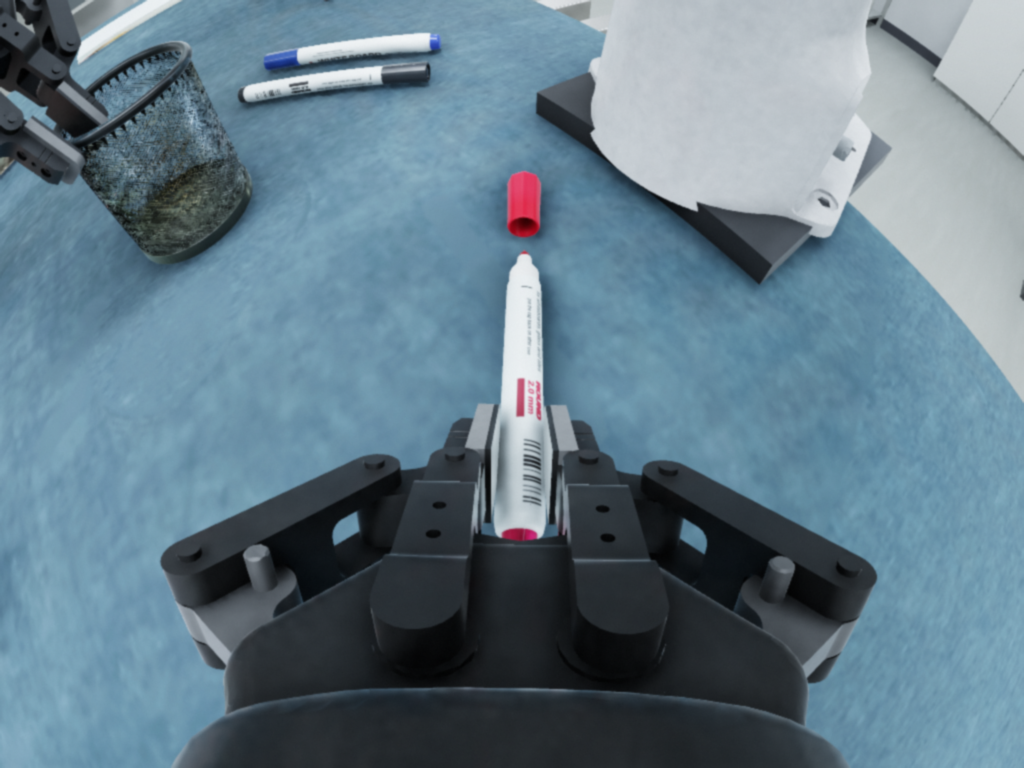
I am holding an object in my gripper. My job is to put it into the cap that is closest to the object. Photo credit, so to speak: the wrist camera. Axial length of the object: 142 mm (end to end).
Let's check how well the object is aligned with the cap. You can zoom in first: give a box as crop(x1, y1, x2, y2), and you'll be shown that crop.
crop(450, 200, 580, 330)
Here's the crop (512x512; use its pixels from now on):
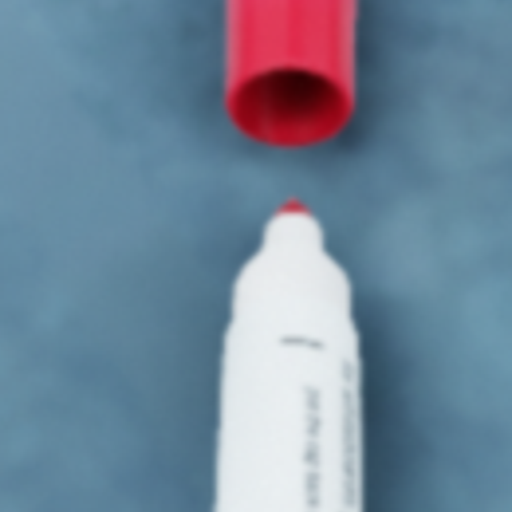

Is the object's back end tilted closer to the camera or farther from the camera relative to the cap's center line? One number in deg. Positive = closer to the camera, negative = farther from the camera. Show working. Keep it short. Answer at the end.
If it were straight, the object would be seen about 50° from end-on
It's seen about 36° from end-on
Its back end leans 50 - 36 = 14° closer to the camera, so its leading end points farther from the camera
=> 14

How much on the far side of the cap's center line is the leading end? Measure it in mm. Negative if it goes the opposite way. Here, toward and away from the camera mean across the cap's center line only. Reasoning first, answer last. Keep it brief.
Leading end at [293, 204], cap at [289, 107]
Gap along the axis ≈ 13.0 mm
Pushed straight in, it lands at [294, 123]
Its miss has a component of 16.1 px farther from the camera
Scale that way ≈ 5.47 px/mm
Offset = 16.1 / 5.47 = 2.9 mm
=> 2.9

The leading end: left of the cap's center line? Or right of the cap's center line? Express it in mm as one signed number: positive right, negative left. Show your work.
Leading end at [293, 204], cap at [289, 107]
Gap along the axis ≈ 13.0 mm
Pushed straight in, it lands at [294, 123]
Its miss has a component of 5.5 px right
Scale that way ≈ 8.25 px/mm
Offset = 5.5 / 8.25 = 0.7 mm
=> 0.7

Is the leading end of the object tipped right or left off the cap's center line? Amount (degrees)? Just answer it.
0 deg

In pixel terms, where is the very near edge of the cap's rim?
[290, 69]

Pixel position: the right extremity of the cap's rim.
[345, 108]

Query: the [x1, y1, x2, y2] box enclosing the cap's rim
[234, 69, 344, 143]

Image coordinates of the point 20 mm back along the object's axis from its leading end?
[292, 309]

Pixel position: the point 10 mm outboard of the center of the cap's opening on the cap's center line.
[288, 168]

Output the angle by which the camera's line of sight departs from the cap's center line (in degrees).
47

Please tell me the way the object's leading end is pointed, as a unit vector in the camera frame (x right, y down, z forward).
[0.03, -0.78, 0.63]

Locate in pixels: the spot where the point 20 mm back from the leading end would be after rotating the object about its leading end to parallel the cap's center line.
[291, 340]
